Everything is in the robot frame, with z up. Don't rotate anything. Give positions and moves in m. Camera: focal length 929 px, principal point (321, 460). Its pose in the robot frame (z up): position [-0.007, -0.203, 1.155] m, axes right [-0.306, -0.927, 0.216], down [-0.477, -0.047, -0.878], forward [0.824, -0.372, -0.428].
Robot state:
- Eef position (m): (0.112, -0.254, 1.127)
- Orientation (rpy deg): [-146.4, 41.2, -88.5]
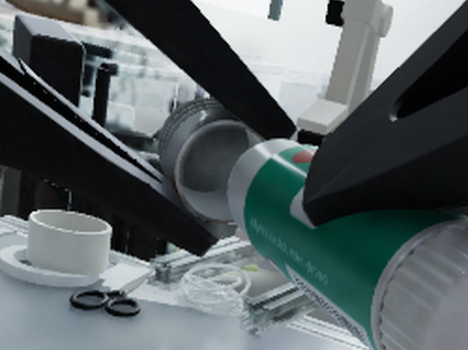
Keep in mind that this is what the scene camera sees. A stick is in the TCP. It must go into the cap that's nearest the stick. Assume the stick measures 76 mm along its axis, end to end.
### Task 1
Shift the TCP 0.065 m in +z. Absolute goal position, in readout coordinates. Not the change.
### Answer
(0.112, -0.254, 1.192)
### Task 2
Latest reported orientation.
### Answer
[-146.4, 41.2, -88.5]
